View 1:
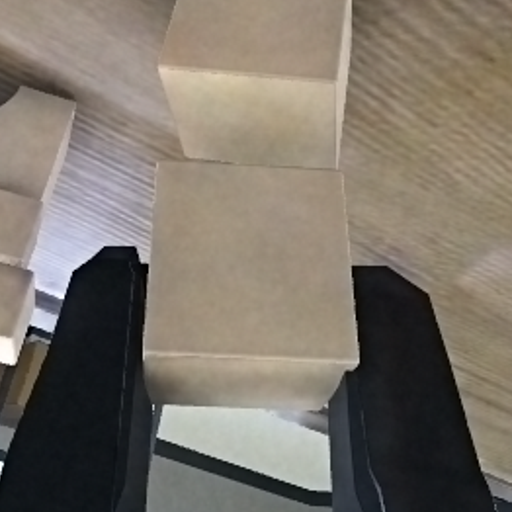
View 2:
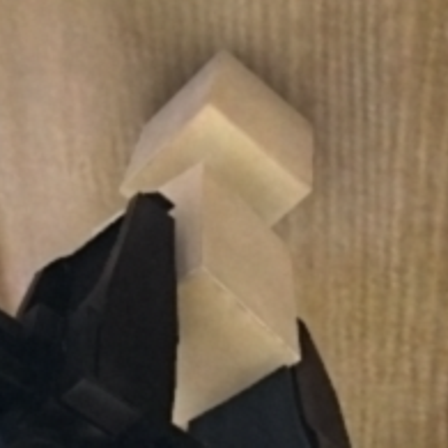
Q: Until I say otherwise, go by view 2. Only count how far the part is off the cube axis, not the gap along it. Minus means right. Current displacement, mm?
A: 2.8 mm

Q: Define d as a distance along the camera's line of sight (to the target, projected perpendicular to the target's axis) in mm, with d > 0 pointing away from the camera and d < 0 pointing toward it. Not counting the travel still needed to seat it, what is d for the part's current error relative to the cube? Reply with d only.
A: 4.1

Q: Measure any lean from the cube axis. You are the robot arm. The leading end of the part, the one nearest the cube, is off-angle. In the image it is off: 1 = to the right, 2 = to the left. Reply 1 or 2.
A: 2

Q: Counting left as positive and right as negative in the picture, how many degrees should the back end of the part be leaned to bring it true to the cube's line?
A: 8°

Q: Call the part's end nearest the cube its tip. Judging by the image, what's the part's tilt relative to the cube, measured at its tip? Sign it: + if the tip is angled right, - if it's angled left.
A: -8°

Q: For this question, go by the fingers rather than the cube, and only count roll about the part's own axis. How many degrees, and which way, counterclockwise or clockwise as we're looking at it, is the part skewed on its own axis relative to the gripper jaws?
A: 5 degrees clockwise

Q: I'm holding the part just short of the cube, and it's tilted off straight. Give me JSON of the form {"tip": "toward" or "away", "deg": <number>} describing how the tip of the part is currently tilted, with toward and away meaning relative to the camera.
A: {"tip": "toward", "deg": 6}

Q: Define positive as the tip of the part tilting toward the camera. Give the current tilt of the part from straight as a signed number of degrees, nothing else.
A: 6

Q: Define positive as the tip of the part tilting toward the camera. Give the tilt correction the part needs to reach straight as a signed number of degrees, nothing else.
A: -6

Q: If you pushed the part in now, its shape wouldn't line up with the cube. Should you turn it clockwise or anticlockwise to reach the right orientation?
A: Turn it anticlockwise.

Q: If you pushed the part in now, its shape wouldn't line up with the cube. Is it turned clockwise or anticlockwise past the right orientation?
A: It's turned clockwise past it.
